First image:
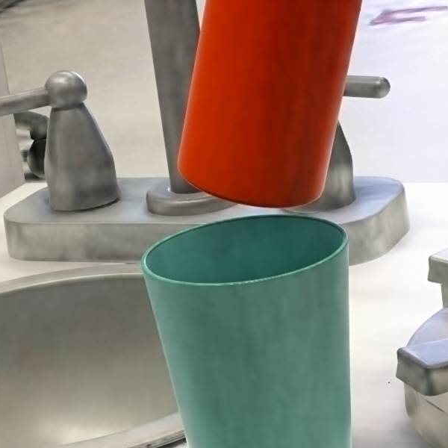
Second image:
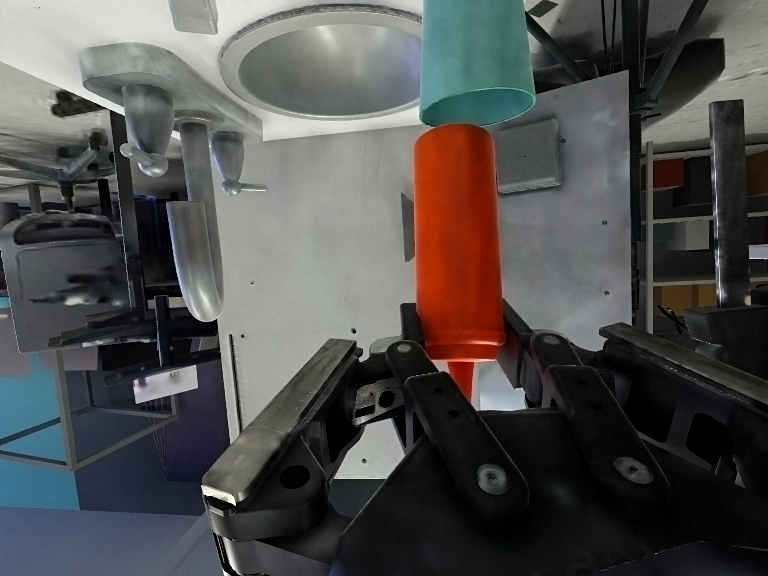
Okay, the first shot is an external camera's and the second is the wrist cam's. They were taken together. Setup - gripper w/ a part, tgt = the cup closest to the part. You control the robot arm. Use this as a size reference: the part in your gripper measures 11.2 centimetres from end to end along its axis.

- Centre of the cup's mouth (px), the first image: (243, 247)
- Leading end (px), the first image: (249, 179)
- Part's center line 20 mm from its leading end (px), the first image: (264, 99)
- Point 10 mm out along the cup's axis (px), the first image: (238, 206)
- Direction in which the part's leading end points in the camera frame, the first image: [-0.16, 0.89, 0.43]
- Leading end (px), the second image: (452, 146)
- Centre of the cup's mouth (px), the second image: (475, 111)
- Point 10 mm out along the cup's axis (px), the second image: (476, 135)
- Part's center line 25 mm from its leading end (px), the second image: (454, 199)
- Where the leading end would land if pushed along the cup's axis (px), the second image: (451, 115)
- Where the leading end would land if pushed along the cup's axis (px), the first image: (256, 232)
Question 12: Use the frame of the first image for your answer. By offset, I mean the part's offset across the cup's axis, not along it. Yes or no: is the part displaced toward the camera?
No
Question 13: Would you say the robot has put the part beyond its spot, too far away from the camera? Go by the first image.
Yes
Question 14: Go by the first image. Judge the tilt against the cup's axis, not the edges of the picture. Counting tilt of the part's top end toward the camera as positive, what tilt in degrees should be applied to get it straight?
-6°
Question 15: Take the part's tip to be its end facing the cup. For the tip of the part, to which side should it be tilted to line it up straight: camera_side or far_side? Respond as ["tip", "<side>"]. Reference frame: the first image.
["tip", "camera_side"]
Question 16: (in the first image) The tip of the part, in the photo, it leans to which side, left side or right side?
left
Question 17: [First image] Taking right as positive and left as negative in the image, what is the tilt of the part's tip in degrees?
-17°
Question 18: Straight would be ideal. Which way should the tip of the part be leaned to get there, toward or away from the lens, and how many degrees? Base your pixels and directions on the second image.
Toward the lens, 18°
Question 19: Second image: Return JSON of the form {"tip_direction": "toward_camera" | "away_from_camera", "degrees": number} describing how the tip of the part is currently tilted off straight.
{"tip_direction": "away_from_camera", "degrees": 18}
